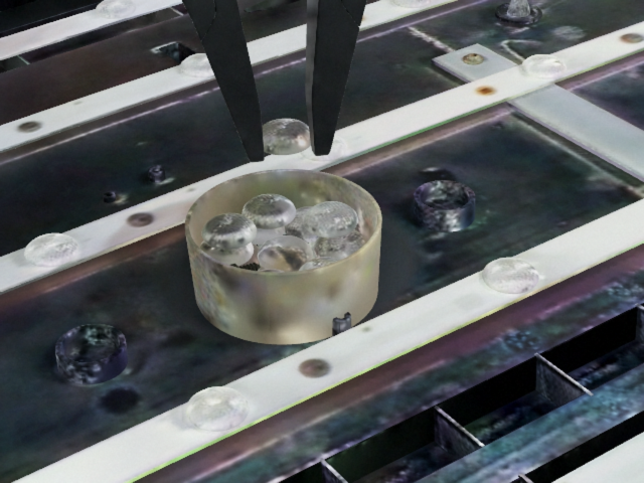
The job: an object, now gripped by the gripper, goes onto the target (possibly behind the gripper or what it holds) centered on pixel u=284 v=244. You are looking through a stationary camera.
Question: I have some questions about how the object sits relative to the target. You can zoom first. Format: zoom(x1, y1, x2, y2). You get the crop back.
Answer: zoom(140, 130, 370, 360)
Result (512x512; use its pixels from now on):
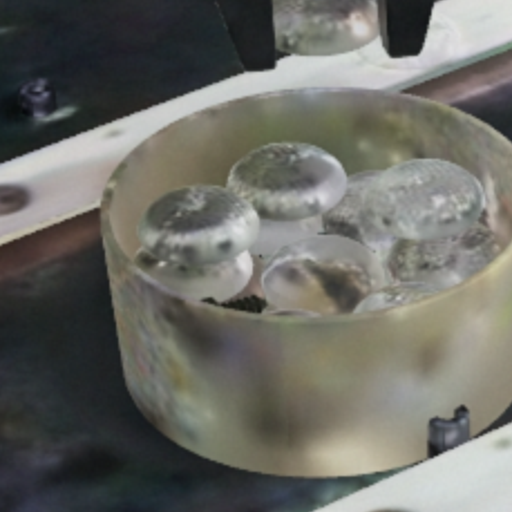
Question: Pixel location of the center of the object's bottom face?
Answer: [321, 24]
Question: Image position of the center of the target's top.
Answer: [321, 255]
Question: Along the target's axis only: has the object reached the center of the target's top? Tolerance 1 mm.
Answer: No
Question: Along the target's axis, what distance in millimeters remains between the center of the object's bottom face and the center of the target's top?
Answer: 35 mm
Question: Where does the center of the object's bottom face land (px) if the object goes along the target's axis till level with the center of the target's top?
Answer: [332, 269]
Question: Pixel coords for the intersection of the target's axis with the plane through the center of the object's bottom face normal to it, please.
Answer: [309, 11]
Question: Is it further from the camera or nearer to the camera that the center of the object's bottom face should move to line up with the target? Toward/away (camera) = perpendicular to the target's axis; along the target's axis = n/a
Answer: Further
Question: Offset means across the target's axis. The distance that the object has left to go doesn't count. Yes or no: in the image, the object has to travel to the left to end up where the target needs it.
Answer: Yes
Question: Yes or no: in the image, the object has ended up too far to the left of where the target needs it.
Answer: No
